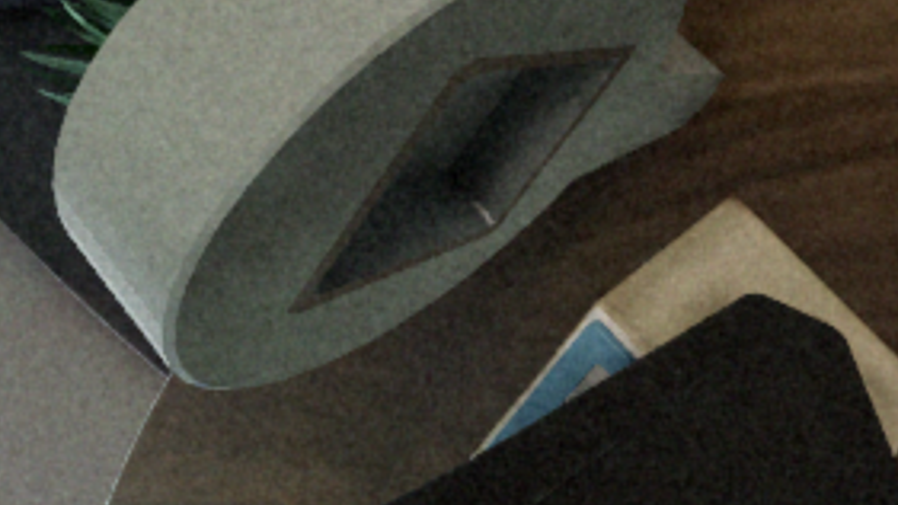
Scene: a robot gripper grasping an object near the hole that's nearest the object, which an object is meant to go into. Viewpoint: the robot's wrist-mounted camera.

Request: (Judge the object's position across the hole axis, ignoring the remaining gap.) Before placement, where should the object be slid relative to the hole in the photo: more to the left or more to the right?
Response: It should be slid more to the right.
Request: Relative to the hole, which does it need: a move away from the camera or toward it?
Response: toward
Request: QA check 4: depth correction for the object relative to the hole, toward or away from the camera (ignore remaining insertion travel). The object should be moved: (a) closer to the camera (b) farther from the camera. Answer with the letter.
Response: a
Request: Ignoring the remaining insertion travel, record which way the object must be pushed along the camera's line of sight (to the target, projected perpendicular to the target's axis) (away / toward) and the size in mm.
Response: Toward, 2.0 mm
